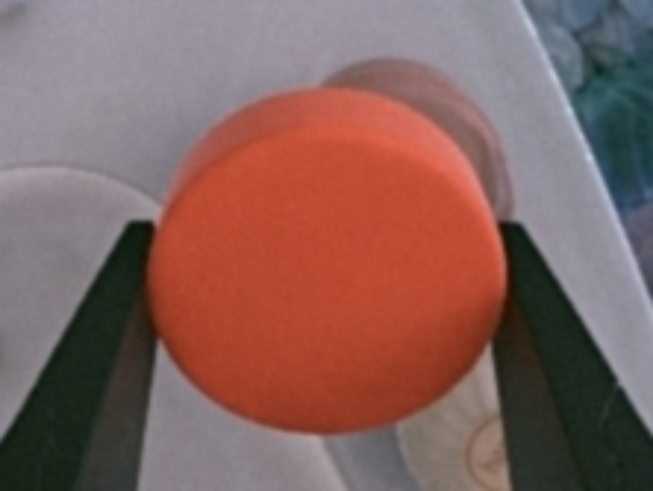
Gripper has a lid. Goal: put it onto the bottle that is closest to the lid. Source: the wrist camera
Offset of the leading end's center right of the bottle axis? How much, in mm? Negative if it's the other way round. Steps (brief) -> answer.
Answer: Leading end at [324, 245], bottle at [394, 211]
Gap along the axis ≈ 28.0 mm
Pushed straight on, it lands at [332, 202]
Its miss has a component of 61.9 px left
Scale that way ≈ 4.98 px/mm
Offset = 61.9 / 4.98 = 12.4 mm
Final answer: -12.4

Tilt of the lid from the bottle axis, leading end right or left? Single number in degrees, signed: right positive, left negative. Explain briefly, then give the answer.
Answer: Leading end at [324, 245]
10 mm back along its center line: [326, 275]
If it were straight, that would be at [321, 265]
The difference has a component of 5.3 px right
At about 6.31 px/mm, that's 5.3 / 6.31 = 0.8 mm
Its rear end leans asin(0.8 / 10) = 5° that way, so its leading end points left
Final answer: -5

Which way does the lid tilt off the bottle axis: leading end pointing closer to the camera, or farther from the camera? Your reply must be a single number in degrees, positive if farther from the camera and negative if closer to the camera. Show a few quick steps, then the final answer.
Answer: If it were straight, the lid would be seen about 18° from end-on
It's seen about 28° from end-on
Its rear end leans 28 - 18 = 10° farther from the camera, so its leading end points closer to the camera
Final answer: -10

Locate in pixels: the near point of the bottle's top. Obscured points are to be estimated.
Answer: [400, 90]

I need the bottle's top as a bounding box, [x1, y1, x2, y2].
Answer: [274, 91, 513, 322]

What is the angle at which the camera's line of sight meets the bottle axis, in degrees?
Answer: 16°

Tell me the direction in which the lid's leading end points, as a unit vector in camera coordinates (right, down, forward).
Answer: [0.00, -0.53, 0.84]

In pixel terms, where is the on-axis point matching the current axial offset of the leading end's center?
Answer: [397, 255]
